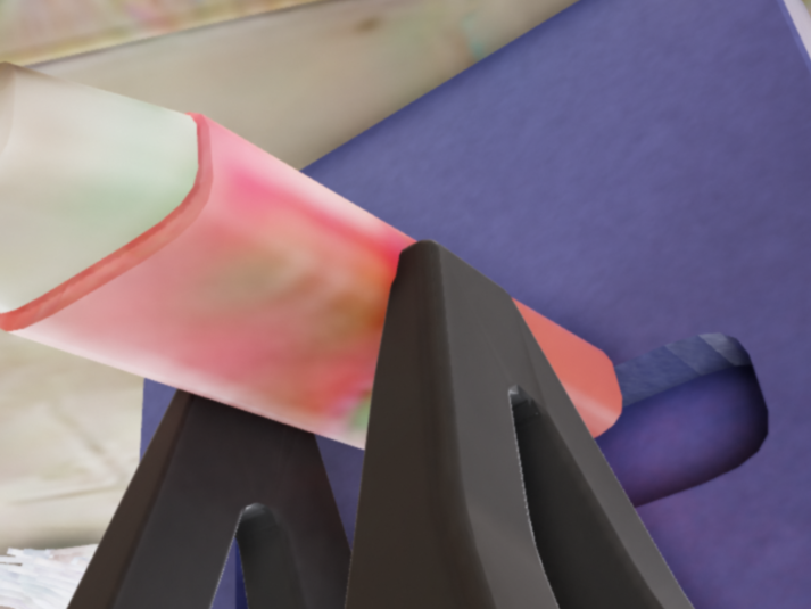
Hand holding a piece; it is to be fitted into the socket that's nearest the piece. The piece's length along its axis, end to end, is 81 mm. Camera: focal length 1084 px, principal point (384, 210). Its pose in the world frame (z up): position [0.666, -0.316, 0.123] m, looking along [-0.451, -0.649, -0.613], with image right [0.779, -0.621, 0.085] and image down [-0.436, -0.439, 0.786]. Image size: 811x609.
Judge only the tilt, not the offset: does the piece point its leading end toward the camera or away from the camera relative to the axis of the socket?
Away
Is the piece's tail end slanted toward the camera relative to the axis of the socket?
Yes
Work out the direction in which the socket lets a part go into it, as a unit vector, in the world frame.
[0.00, -1.00, 0.00]
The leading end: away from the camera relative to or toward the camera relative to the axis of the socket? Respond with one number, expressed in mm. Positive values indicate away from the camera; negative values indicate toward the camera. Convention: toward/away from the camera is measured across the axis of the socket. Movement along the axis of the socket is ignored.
+11.8
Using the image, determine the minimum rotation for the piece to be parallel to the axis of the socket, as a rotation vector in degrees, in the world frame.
[-6, 0, 1]
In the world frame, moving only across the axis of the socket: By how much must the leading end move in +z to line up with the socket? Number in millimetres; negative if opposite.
+5.2
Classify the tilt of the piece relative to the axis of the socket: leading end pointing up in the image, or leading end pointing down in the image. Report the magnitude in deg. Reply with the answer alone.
Up, 3.3 degrees
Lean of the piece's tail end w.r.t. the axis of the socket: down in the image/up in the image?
Down
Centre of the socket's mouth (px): (634, 430)
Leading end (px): (527, 416)
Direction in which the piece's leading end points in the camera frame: [0.59, 0.36, 0.72]
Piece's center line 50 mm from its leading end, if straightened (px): (236, 245)
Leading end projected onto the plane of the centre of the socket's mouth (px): (541, 424)
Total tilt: 6.3 degrees
